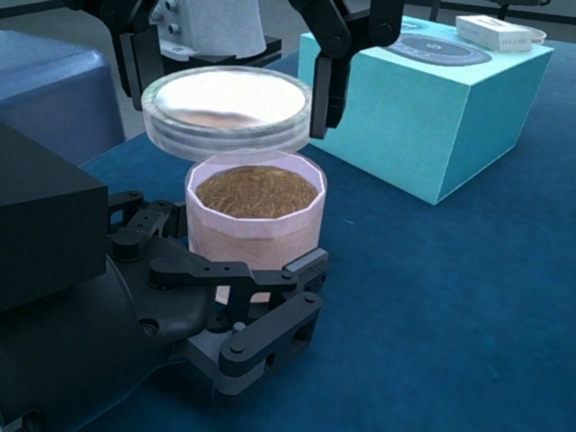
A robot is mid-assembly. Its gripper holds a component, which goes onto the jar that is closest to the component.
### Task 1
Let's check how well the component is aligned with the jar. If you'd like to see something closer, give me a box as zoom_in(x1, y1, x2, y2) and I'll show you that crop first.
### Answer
zoom_in(100, 30, 390, 320)
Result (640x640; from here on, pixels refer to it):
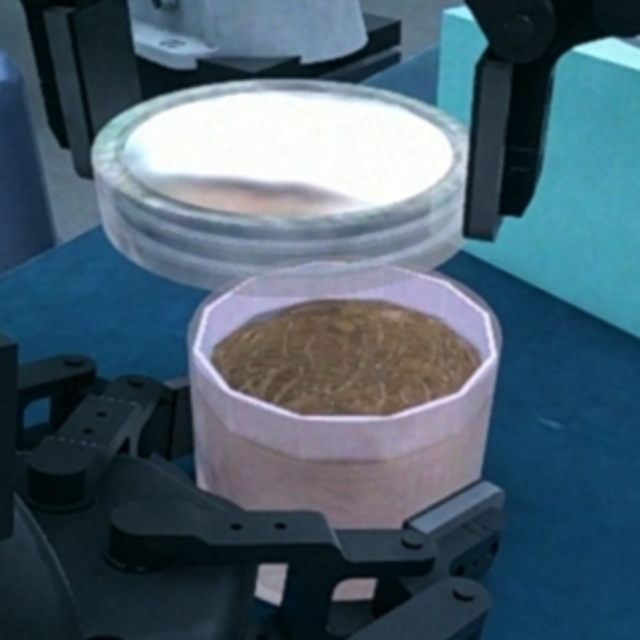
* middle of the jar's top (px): (351, 331)
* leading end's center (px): (293, 204)
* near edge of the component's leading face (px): (289, 298)
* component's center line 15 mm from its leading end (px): (291, 140)
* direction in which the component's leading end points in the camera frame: [-0.05, 0.79, 0.61]
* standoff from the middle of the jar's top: 34 mm
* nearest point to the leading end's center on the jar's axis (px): (351, 204)
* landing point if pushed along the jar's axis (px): (298, 332)
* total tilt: 1.1°
